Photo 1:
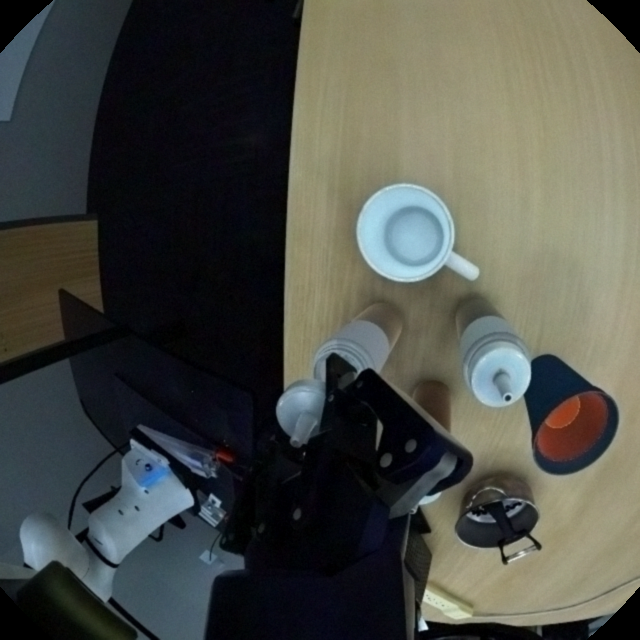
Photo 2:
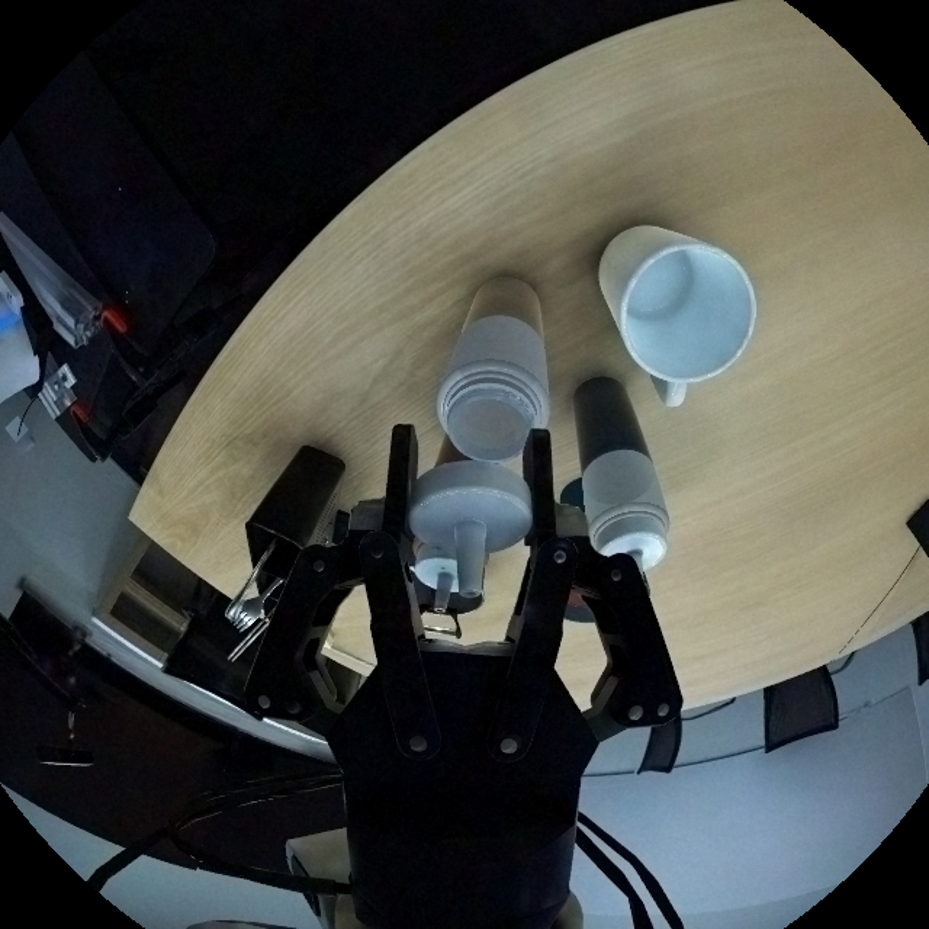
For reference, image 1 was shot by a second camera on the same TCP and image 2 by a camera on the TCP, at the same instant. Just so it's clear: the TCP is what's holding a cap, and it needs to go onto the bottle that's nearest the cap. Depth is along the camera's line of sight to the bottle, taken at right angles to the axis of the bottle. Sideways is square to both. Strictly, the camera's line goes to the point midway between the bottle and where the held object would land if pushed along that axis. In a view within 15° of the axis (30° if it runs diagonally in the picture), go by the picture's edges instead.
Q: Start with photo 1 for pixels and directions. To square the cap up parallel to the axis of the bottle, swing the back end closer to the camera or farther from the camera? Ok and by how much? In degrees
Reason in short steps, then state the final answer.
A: Leading end at (313, 408)
30 mm back along its center line: (297, 438)
If it were straight, that would be at (288, 437)
The difference has a component of 4.3 px closer to the camera
At about 1.31 px/mm, that's 4.3 / 1.31 = 3.3 mm
Its back end leans asin(3.3 / 30) = 6° that way, so its leading end points farther from the camera
=> 6° farther
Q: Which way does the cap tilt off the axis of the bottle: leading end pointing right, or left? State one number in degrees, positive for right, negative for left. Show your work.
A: Leading end at (313, 408)
30 mm back along its center line: (297, 438)
If it were straight, that would be at (288, 437)
The difference has a component of 7.4 px right
At about 1.99 px/mm, that's 7.4 / 1.99 = 3.7 mm
Its back end leans asin(3.7 / 30) = 7° that way, so its leading end points left
=> -7
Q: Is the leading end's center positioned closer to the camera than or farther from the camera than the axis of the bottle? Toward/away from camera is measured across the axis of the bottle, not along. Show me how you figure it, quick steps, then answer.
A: Photo 1: leading end at (313, 408), bottle at (335, 378)
Photo 2: leading end at (470, 499), bottle at (489, 431)
Let g be the gap along the axis, d the offset away from photo 1's camera, and s the offset to the right in photo 1
s ≈ 1.9 mm
In photo 1 it looks 22.1 mm out along the axis: 0.55 g + 0.84 d - 0.01 s = 22.1
In photo 2 it looks -3.1 mm across the axis (right is positive): -0.99 d + 0.17 s = -3.1
Solving: g = 34.9 mm, d = 3.5 mm
=> Farther
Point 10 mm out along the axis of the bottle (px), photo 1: (330, 384)
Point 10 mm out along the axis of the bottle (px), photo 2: (487, 447)
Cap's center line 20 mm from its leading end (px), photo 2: (470, 553)
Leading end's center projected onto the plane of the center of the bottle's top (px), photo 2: (481, 435)
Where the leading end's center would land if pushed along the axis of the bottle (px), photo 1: (335, 383)
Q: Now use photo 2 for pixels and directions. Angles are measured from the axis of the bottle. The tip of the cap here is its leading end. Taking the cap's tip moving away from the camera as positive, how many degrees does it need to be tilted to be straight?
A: 6°
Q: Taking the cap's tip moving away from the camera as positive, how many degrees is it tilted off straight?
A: -6°
